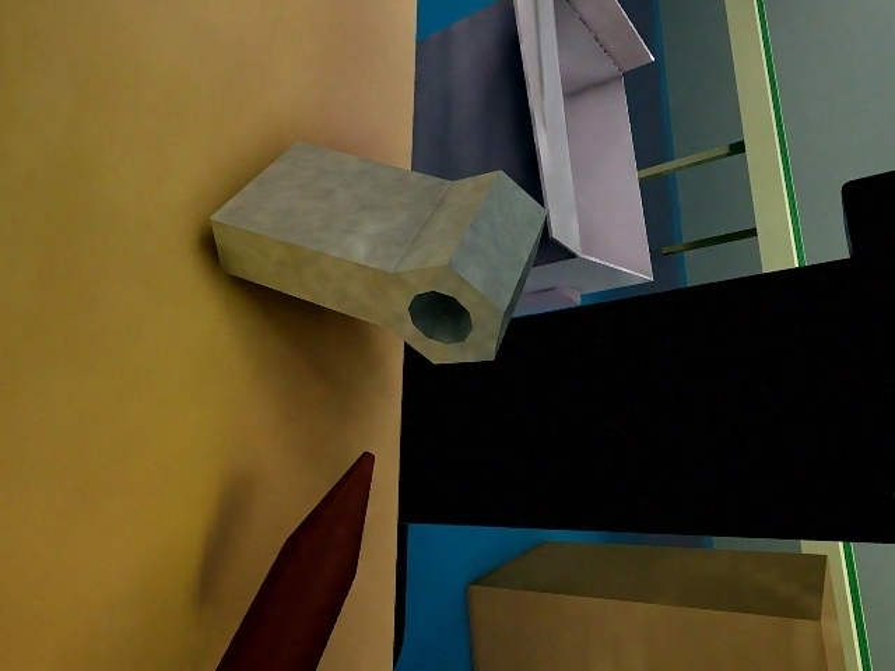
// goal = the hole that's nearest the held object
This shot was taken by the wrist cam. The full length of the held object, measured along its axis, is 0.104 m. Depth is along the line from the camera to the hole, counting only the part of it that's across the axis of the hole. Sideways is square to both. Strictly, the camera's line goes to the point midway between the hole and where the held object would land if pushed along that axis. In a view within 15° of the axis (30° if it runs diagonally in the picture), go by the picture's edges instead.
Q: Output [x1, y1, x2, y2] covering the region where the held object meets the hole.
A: [130, 181, 620, 671]
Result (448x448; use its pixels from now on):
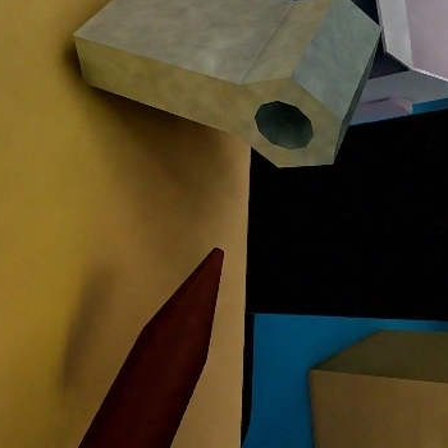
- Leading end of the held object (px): (218, 251)
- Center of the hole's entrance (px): (283, 126)
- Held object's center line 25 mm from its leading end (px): (144, 405)
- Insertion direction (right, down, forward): [0.33, -0.66, 0.67]
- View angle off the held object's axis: 56 degrees
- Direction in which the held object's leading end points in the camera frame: [0.27, -0.62, 0.74]
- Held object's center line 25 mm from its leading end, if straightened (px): (135, 408)
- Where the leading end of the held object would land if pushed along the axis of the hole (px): (282, 131)
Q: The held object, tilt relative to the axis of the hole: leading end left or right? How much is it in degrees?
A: Left, 2 degrees
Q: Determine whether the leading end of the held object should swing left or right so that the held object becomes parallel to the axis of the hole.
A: Right
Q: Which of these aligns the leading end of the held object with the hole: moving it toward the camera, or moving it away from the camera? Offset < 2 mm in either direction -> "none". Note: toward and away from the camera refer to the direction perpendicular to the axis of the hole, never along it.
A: none
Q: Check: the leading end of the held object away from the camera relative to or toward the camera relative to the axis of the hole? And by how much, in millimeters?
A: Away, 1.6 mm
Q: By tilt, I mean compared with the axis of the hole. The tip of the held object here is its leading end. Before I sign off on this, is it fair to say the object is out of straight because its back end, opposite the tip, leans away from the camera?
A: No
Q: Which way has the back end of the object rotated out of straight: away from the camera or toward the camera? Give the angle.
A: Toward the camera, 5°
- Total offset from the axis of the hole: 1.6 mm
